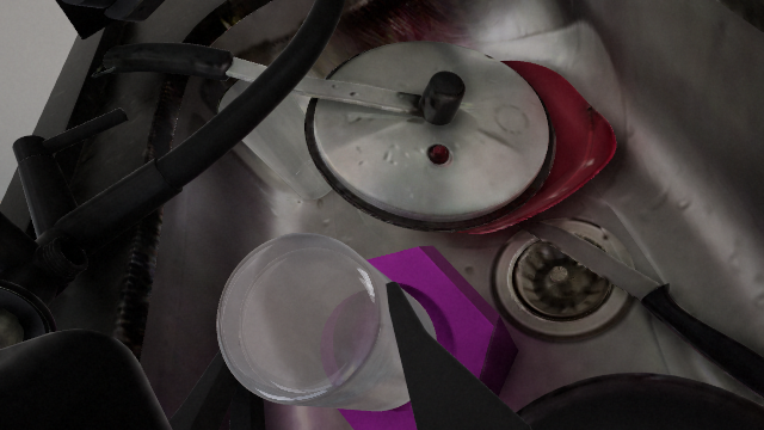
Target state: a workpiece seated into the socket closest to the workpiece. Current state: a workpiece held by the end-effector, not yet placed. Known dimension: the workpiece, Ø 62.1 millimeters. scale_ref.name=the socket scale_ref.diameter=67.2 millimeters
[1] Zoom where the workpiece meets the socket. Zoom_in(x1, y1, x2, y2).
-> zoom_in(120, 0, 550, 430)
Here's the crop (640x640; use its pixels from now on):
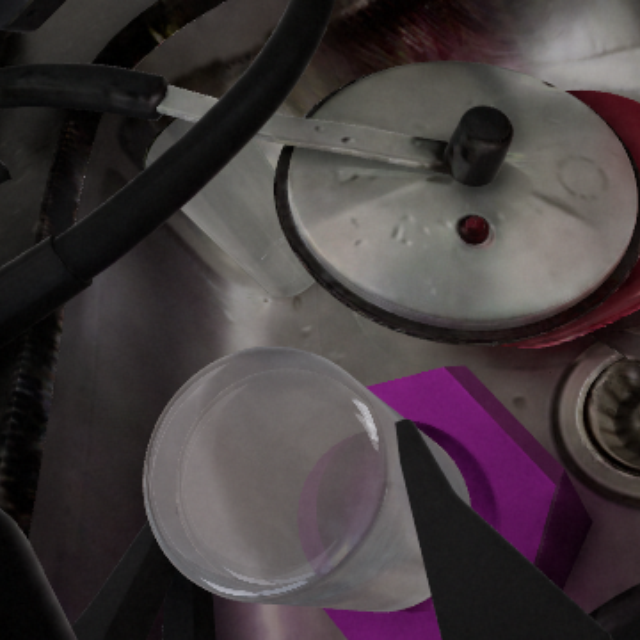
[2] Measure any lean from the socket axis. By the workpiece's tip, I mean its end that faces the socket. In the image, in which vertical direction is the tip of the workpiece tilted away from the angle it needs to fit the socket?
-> Down
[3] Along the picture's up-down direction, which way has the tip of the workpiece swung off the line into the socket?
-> Downward
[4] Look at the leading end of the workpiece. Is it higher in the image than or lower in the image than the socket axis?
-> Higher
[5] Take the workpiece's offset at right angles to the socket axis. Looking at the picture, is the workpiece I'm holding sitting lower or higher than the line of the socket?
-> higher
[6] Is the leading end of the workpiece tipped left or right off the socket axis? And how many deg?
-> 9.5 degrees left
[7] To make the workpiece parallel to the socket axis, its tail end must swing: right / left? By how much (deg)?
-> 9.5 degrees left
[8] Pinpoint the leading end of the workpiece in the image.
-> (381, 514)
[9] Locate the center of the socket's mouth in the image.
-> (403, 515)
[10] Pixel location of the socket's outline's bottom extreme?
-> (403, 611)
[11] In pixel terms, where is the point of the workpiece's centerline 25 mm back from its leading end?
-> (368, 511)
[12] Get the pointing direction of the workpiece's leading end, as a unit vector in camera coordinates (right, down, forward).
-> [0.14, 0.30, 0.94]
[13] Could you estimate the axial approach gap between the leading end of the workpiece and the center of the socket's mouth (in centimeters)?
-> 0.9
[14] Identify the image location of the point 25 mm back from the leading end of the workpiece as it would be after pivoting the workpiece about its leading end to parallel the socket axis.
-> (355, 531)
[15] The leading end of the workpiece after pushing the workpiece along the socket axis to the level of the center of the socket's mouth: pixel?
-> (389, 509)
